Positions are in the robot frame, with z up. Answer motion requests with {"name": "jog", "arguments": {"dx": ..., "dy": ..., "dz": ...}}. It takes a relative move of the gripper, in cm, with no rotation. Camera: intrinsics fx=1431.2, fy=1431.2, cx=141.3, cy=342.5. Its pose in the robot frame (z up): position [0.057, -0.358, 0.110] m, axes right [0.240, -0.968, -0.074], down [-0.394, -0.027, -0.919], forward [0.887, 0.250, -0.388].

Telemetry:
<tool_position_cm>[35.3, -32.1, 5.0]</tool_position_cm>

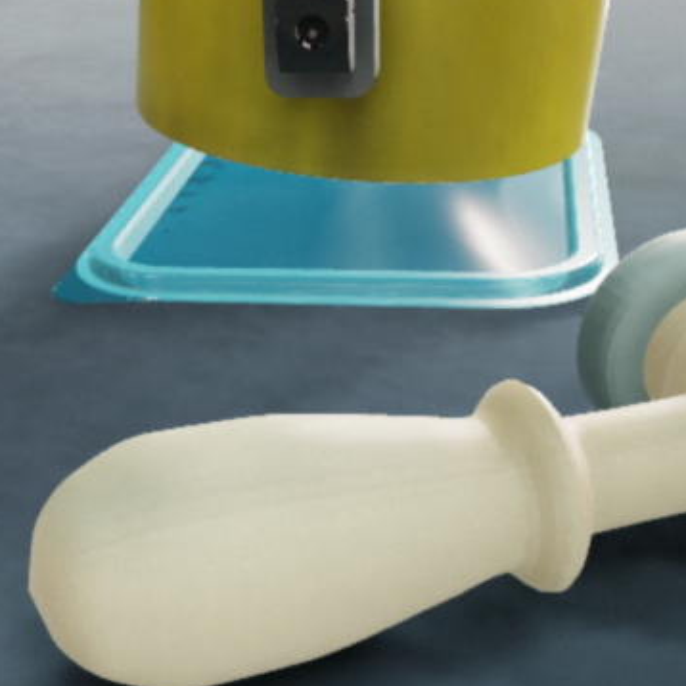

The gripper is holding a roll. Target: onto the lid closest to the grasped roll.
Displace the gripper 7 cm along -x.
{"name": "jog", "arguments": {"dx": -7.0, "dy": 0.0, "dz": 0.0}}
